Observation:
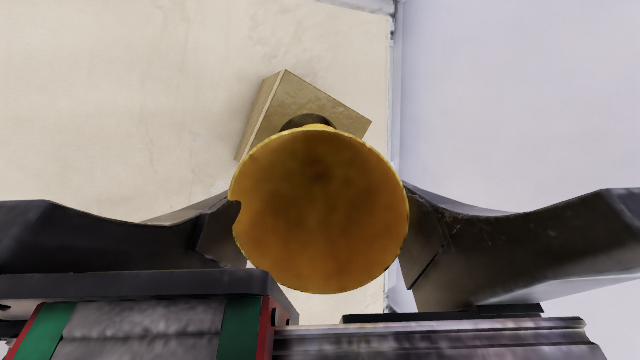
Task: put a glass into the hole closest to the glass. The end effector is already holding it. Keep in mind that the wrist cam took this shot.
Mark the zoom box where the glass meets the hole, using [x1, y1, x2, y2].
[210, 60, 470, 320]
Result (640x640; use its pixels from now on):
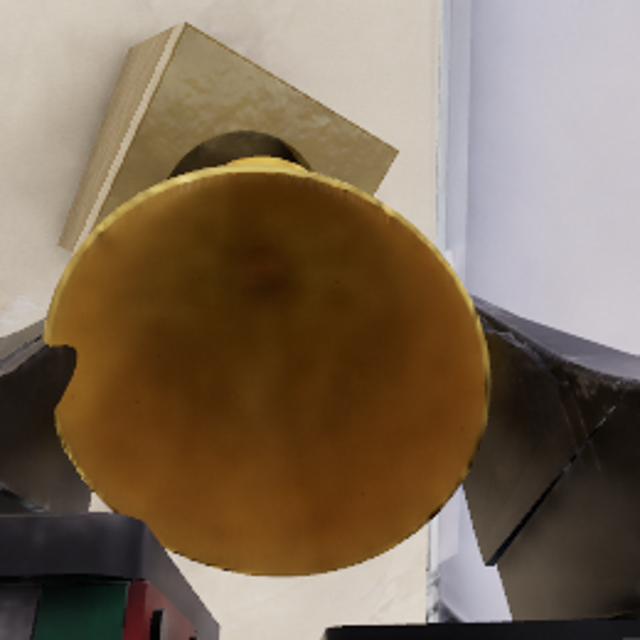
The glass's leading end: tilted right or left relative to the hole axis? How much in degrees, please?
13.0° right
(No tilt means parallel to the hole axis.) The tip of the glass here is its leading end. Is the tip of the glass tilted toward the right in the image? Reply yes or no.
yes
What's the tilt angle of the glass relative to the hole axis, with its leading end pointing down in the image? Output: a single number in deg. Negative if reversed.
+7.6
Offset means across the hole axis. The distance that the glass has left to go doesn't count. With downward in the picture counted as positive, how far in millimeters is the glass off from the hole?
+8.3 mm
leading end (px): [261, 241]
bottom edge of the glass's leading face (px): [262, 319]
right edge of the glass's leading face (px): [343, 237]
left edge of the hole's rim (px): [158, 223]
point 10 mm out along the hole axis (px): [248, 222]
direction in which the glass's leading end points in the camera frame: [-0.03, -0.26, 0.97]
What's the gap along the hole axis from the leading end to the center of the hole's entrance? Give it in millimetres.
Can't tell exactly at this size: roughly 0 to 17 mm. A closer look would settle it.
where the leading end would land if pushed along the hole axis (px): [255, 233]
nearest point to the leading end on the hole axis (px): [249, 224]
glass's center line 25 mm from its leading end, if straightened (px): [275, 258]
